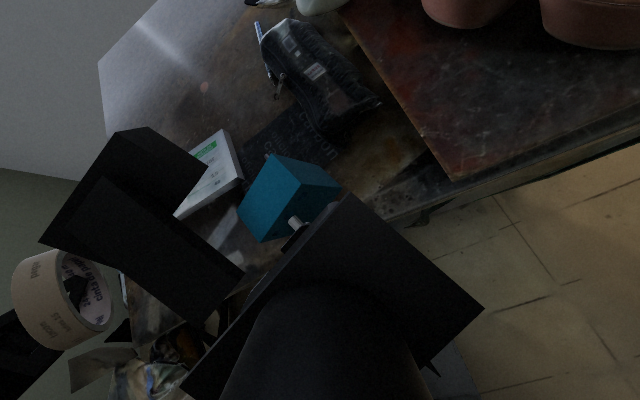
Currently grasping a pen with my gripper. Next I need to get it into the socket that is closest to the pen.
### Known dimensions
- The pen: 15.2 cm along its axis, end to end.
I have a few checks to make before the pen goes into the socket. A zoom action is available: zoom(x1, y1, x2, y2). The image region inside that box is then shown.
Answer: zoom(250, 170, 350, 270)
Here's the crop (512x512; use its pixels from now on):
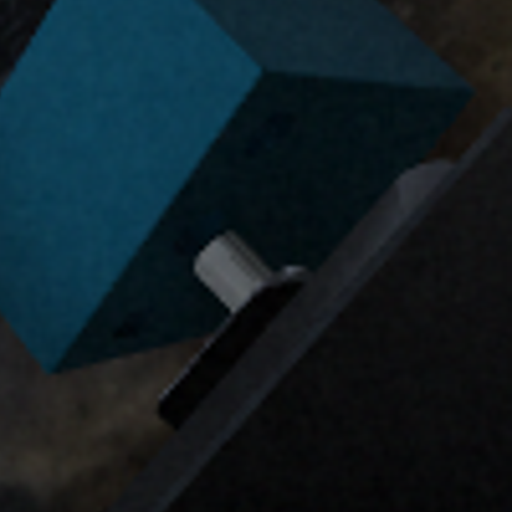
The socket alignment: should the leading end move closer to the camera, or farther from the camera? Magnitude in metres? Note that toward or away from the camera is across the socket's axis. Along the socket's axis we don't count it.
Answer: Hard to tell from this view: somewhere between 0.008 m closer and 0.002 m farther. I'd look again from closer, or from another side.
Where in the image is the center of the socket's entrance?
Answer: (199, 233)
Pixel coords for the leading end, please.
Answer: (216, 252)
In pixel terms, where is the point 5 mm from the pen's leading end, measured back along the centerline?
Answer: (234, 271)
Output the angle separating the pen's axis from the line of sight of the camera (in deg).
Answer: 67°
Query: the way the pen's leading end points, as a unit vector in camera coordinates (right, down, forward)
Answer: [-0.68, -0.64, 0.37]
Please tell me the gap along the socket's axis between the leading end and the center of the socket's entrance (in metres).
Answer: 0.005 m
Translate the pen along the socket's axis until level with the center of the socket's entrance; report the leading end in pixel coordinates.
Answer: (200, 233)
